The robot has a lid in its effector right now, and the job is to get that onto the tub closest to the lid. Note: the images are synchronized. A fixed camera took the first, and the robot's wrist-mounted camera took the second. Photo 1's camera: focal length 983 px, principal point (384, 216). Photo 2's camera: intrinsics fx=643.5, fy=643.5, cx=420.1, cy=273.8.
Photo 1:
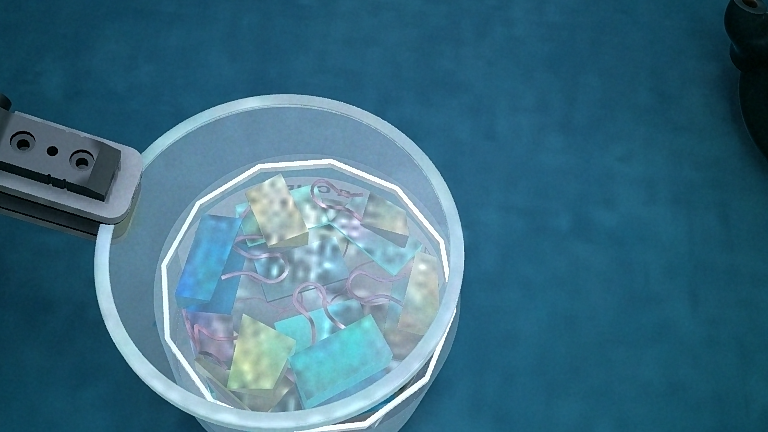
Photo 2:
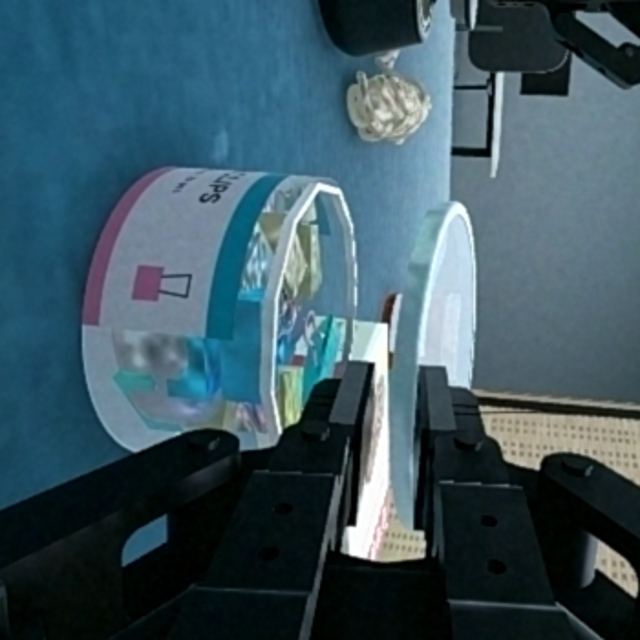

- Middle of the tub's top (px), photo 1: (308, 290)
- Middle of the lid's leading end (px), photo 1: (281, 254)
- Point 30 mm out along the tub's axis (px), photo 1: (312, 253)
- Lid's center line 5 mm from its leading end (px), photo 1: (280, 246)
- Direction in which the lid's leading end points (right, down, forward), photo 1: [-0.03, 0.46, 0.89]
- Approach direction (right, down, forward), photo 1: [-0.11, 0.42, 0.90]
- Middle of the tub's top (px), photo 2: (323, 326)
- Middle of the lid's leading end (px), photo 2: (432, 361)
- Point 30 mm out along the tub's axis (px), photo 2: (410, 333)
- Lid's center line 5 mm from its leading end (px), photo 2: (448, 362)
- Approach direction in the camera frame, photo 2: [-0.99, -0.07, 0.13]
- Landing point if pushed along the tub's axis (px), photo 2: (316, 351)
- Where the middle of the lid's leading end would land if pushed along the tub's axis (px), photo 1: (280, 301)

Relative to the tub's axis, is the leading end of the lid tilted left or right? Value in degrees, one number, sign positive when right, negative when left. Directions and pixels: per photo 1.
5

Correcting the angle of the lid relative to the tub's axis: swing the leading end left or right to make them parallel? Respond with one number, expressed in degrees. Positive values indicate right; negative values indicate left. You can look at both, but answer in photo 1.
-5

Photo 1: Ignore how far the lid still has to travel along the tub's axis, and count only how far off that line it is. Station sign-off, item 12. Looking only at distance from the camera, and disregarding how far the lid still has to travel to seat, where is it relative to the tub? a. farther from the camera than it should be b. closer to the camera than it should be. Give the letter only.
b

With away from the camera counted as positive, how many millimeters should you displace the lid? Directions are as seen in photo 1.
4.5 mm

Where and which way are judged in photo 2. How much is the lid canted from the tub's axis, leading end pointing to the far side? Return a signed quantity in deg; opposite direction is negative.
5

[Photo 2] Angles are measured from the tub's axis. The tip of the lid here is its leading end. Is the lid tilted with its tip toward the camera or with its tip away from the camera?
It's tilted 5° with its tip away from the camera.
